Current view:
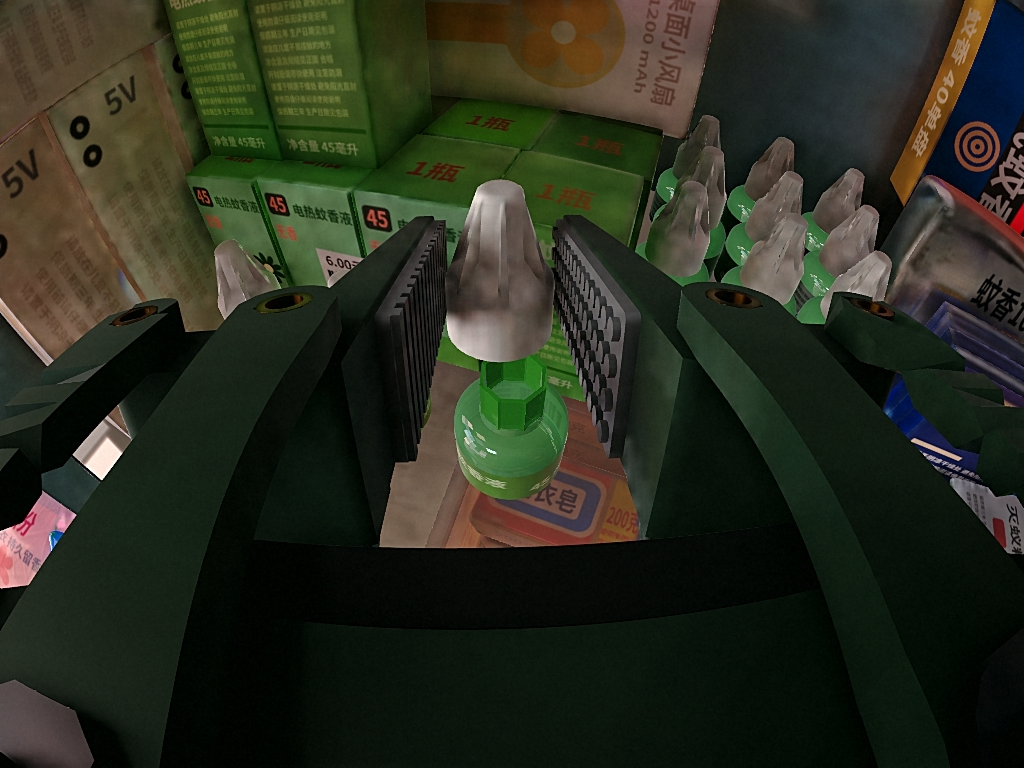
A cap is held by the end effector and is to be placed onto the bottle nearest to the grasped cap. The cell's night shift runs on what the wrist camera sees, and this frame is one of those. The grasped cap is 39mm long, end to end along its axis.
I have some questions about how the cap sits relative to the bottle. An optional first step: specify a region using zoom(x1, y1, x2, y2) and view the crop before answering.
zoom(320, 120, 710, 510)
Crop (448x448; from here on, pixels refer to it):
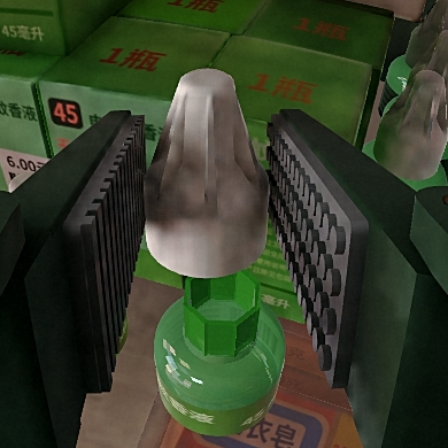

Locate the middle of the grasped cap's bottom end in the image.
(206, 235)

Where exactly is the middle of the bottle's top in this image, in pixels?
(222, 293)

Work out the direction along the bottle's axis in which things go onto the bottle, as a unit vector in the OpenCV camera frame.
[-0.03, 0.57, 0.82]

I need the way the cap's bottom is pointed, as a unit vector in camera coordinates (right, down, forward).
[-0.02, 0.66, 0.75]

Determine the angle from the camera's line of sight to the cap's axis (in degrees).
48 degrees

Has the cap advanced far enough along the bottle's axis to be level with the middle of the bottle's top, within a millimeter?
no

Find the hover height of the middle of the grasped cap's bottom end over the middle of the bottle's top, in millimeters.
25.8 mm

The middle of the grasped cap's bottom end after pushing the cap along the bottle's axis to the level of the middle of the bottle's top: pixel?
(205, 301)

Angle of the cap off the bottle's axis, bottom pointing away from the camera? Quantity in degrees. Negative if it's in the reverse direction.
-6

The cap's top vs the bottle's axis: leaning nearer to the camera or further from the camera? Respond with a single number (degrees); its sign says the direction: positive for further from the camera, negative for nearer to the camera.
+6

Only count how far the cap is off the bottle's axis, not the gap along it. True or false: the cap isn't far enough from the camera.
True

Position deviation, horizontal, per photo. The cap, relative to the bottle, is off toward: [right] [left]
Left
